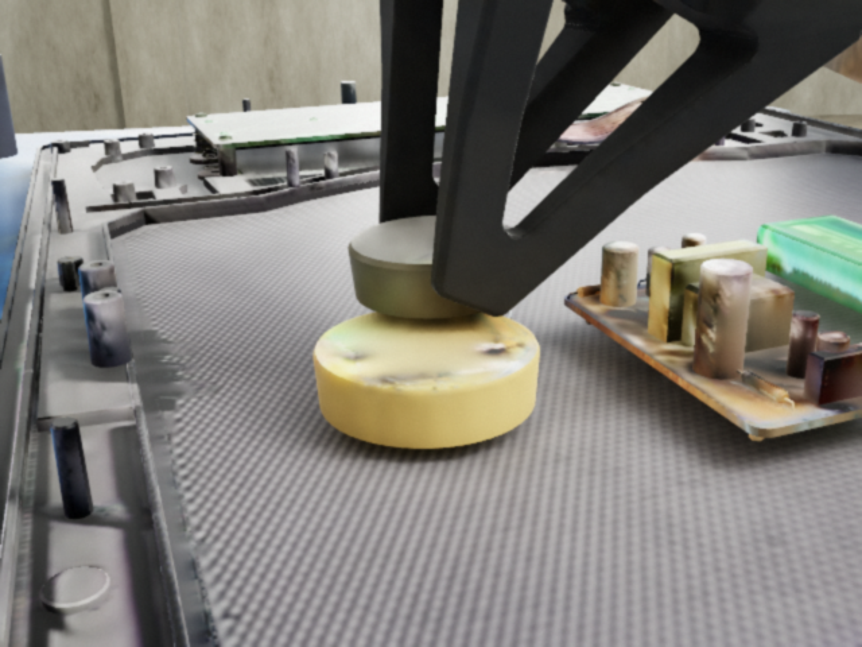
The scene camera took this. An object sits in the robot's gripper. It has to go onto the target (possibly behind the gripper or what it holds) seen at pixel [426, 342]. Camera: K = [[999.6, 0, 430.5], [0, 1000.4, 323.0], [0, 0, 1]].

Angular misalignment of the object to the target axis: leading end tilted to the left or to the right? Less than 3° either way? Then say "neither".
neither

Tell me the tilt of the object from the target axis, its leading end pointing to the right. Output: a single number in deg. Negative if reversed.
+1

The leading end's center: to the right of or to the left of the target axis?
Right

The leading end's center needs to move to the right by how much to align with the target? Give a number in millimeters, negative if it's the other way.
-2

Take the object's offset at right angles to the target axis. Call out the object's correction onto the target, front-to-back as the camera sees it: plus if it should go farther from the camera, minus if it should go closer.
-21 mm

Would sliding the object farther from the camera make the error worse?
Yes
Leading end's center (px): (436, 289)
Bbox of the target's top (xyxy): [313, 304, 539, 390]
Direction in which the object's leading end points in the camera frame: [0.04, 0.93, 0.37]
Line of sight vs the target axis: 68°
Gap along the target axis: 3 mm
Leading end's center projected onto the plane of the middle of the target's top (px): (436, 301)
